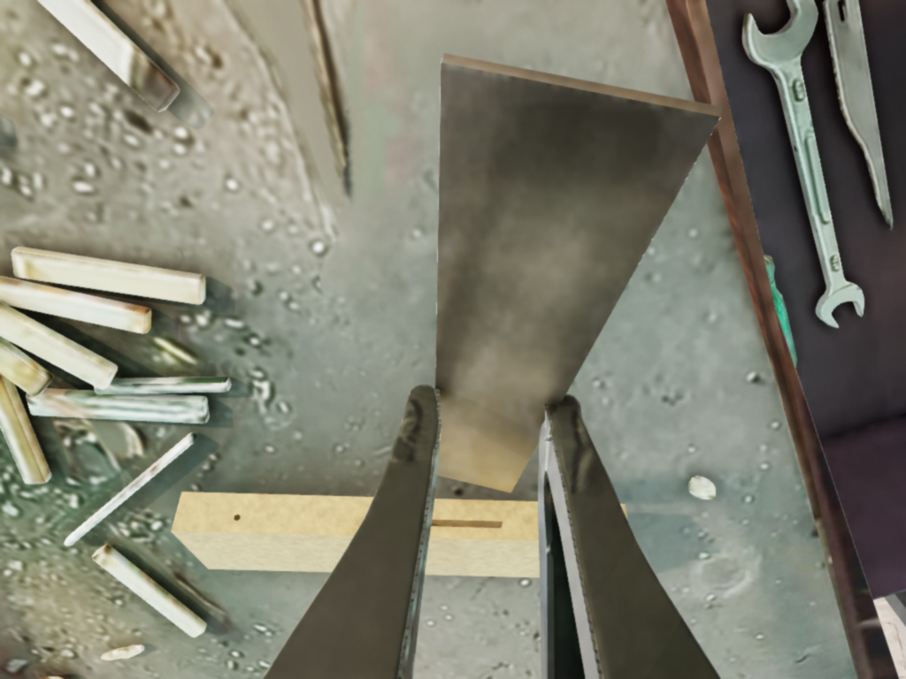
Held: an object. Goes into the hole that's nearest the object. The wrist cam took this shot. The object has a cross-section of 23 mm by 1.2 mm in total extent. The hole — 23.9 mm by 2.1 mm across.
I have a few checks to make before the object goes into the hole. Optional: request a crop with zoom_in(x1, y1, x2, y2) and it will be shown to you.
zoom_in(310, 240, 610, 540)
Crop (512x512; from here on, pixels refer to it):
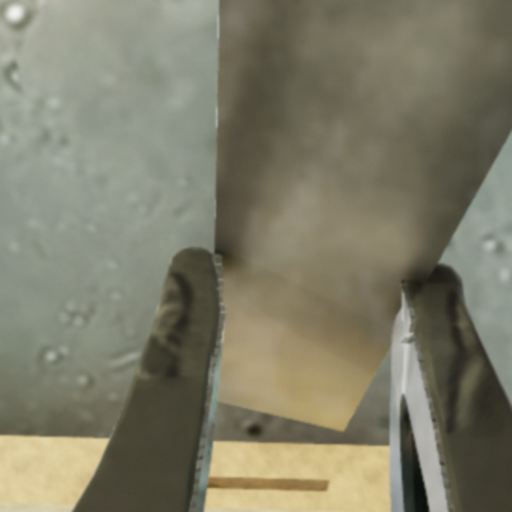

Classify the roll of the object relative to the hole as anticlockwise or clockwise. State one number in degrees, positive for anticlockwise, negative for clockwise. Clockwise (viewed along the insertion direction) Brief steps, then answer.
Across its leading end, its midline runs from (212, 396) to (344, 428)
Matched to the hole, that would run from (210, 410) to (345, 414)
So it's rolled about 12° clockwise
Answer: -12

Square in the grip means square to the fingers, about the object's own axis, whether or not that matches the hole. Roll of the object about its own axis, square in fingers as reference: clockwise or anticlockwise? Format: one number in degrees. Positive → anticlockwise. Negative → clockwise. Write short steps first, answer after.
Across its leading end, its midline runs from (212, 396) to (344, 428)
Square in the fingers, that would run from (210, 407) to (345, 417)
So it's rolled about 9° clockwise
Answer: -9

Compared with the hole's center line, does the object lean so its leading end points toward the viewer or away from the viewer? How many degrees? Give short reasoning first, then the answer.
If it were straight, the object would be seen about 23° from end-on
It's seen about 13° from end-on
Its rear end leans 23 - 13 = 10° toward the viewer, so its leading end points away from the viewer
Answer: 10° away

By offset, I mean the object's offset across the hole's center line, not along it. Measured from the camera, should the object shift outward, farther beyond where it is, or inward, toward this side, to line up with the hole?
Inward

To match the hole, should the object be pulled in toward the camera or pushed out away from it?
Pulled in

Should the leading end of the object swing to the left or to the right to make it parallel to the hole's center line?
Right
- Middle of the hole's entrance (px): (261, 483)
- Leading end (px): (278, 412)
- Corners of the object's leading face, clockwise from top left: (213, 393), (344, 424), (343, 431), (211, 400)
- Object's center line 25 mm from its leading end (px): (287, 376)
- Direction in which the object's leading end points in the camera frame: [-0.03, 0.41, 0.91]
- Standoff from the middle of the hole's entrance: 9.3 mm
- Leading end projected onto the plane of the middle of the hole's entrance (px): (275, 433)
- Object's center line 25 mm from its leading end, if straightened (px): (286, 348)
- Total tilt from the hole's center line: 10°
